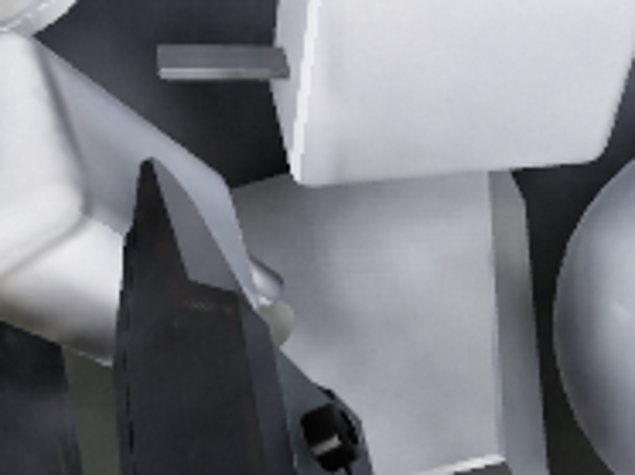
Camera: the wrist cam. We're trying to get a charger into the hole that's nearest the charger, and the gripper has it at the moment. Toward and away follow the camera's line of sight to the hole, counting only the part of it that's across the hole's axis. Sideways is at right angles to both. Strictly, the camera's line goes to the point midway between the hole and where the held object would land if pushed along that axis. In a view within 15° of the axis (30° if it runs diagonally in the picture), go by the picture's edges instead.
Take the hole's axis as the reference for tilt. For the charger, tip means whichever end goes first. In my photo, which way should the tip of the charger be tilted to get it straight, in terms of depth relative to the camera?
Toward the camera
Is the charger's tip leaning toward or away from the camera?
It's leaning away from the camera.
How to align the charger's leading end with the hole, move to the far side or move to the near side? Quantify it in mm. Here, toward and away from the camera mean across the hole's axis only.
near side, 2.7 mm
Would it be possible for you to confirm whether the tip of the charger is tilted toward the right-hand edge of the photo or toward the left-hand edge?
It is tilted toward the right-hand edge.
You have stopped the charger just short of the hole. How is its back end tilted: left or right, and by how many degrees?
Left, 13°
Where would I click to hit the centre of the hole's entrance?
x=256, y=331
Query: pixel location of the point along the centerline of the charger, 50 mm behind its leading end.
x=49, y=142
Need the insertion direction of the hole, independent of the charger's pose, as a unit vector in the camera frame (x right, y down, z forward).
[0.40, 0.74, 0.54]
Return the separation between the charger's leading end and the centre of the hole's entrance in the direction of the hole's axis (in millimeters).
2.3 mm
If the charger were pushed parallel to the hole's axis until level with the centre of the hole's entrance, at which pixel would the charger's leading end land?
x=277, y=301
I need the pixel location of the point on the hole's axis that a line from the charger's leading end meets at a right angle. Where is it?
x=249, y=319
